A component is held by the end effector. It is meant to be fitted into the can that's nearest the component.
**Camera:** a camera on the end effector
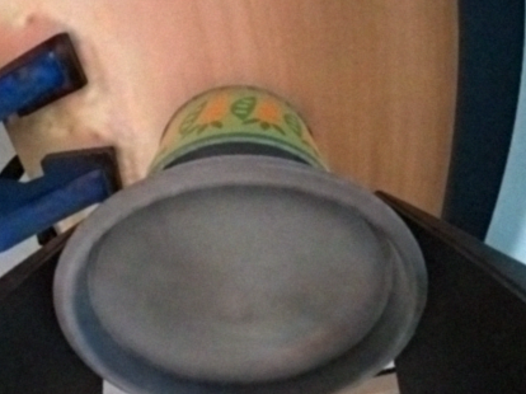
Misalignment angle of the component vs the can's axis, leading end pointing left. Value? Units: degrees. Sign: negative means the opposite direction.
+1
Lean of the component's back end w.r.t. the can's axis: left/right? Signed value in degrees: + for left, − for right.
-1
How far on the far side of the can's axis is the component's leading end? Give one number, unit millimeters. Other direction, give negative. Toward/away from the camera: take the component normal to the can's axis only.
-12
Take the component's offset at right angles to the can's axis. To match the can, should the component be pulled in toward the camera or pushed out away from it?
Pushed out
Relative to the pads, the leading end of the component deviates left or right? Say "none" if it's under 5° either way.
none
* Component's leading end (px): (240, 302)
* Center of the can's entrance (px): (239, 242)
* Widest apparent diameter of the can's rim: 211 px
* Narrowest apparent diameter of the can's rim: 167 px
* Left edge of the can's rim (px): (135, 245)
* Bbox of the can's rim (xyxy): [133, 143, 344, 310]
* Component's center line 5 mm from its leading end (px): (241, 323)
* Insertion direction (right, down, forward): [-0.02, -0.64, 0.76]
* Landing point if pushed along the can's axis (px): (238, 207)
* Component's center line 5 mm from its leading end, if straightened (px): (241, 323)
